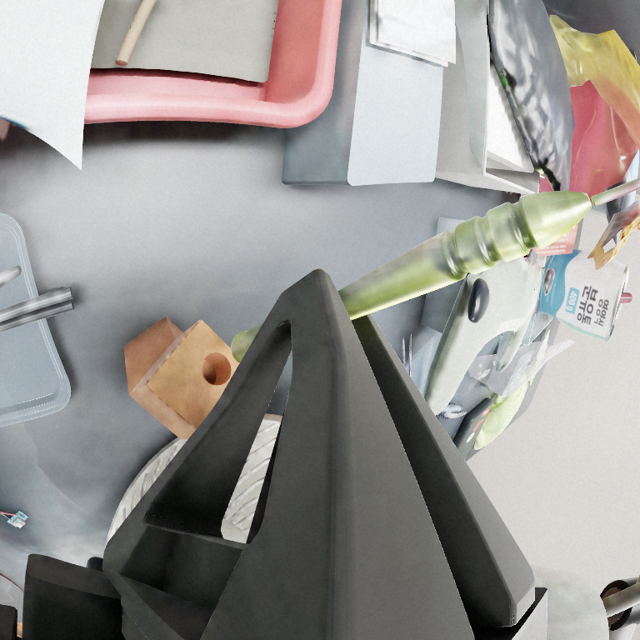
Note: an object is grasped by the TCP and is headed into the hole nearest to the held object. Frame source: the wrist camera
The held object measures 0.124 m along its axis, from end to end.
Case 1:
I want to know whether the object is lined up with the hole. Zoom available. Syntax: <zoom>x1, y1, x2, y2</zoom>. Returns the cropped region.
<zoom>170, 300, 270, 400</zoom>
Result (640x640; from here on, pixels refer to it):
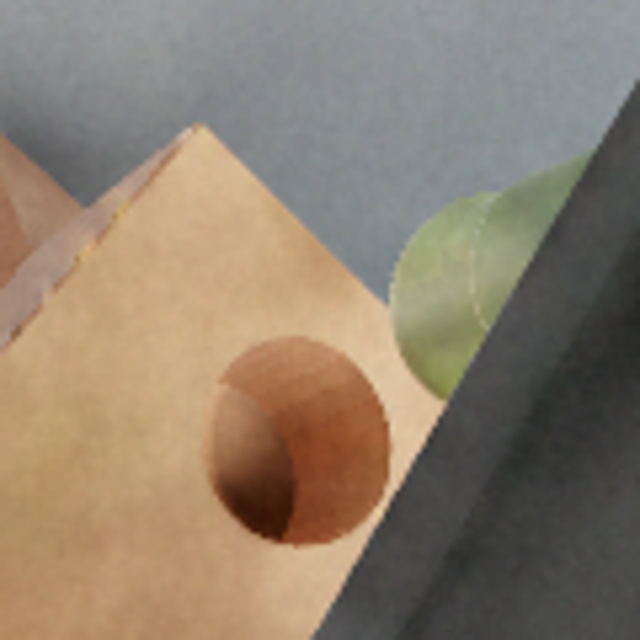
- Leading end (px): (468,316)
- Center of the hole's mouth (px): (297,440)
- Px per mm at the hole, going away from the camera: 15.9
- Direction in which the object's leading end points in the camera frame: [-0.69, 0.29, 0.66]
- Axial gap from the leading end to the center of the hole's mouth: 15 mm
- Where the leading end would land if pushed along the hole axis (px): (337,376)
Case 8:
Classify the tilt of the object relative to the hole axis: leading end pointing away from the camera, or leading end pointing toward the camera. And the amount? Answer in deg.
Toward, 1 degree
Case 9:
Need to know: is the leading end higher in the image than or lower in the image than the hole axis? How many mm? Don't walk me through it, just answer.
Higher, 2 mm
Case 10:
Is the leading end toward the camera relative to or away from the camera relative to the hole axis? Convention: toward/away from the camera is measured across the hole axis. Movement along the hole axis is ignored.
Away
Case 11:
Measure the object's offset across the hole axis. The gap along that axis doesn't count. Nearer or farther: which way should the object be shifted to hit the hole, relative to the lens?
Nearer
